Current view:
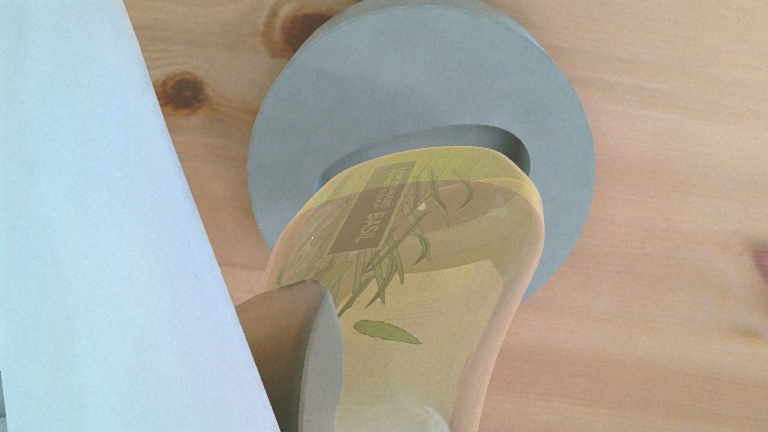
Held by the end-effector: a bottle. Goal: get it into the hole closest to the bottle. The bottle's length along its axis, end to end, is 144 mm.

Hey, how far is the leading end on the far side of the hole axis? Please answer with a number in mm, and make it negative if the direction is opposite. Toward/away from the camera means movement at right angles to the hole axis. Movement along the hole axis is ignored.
-4.5

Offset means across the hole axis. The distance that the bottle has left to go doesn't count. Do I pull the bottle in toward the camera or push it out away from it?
Push it out away from the camera, 4.5 mm.

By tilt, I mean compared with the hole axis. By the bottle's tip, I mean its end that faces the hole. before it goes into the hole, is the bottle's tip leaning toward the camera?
yes

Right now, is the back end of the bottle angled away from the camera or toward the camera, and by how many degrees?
Away from the camera, 3 degrees

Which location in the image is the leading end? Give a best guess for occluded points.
(422, 202)

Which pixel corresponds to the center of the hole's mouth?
(419, 183)

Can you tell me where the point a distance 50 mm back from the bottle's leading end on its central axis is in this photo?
(389, 282)

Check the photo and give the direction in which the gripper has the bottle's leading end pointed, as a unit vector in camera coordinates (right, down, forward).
[0.21, -0.42, 0.88]

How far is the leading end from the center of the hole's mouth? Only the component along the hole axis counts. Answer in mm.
29.9 mm

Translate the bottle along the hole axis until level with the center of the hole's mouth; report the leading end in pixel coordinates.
(421, 171)

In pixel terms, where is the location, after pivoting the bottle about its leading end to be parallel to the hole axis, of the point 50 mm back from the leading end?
(423, 275)
